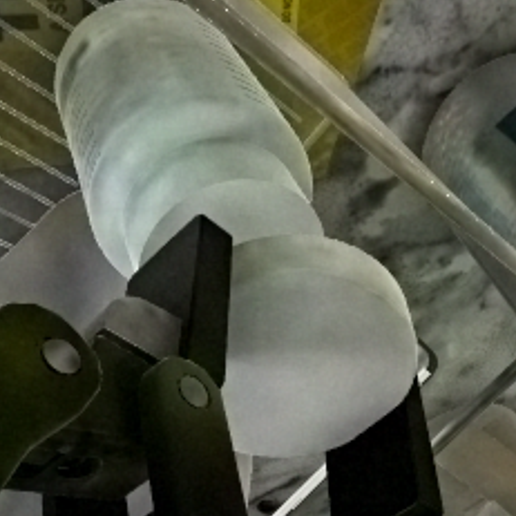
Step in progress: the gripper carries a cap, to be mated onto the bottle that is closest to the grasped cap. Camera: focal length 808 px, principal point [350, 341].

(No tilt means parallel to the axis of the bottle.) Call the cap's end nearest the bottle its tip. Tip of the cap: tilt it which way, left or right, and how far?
14° to the left
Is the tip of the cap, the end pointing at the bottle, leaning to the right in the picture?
Yes
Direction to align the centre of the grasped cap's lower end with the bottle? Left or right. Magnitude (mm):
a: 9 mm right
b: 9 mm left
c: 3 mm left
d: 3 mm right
c
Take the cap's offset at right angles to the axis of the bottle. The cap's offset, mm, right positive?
3 mm
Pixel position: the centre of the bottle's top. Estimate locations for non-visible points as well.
[235, 265]
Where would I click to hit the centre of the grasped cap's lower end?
[287, 335]
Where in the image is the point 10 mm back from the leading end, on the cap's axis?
[291, 371]
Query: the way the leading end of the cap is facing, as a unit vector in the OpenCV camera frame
[-0.13, -0.66, 0.74]
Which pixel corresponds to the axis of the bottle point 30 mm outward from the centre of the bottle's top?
[281, 354]
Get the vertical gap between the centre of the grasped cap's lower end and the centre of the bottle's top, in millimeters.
26
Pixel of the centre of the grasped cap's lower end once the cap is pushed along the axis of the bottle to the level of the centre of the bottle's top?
[247, 261]
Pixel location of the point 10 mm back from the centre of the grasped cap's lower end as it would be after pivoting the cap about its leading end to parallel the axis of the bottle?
[305, 368]
